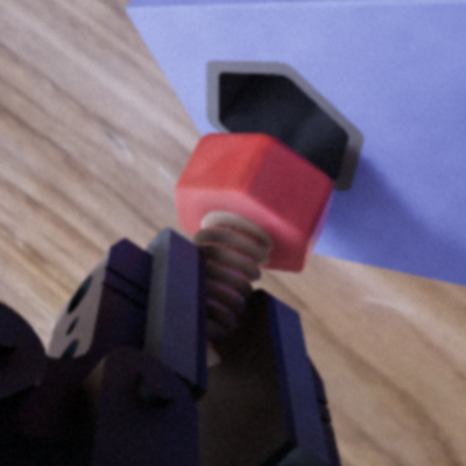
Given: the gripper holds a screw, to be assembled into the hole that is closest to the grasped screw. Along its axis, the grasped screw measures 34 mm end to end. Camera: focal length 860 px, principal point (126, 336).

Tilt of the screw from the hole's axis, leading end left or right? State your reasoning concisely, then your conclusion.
Leading end at (269, 171)
20 mm back along its center line: (218, 275)
If it were straight, that would be at (203, 266)
The difference has a component of 17.3 px right
At about 6.44 px/mm, that's 17.3 / 6.44 = 2.7 mm
Its back end leans asin(2.7 / 20) = 8° that way, so its leading end points left
=> left
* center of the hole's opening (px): (279, 127)
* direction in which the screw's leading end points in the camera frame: [0.44, -0.86, 0.26]
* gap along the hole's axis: 7.7 mm
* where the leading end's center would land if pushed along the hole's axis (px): (293, 136)
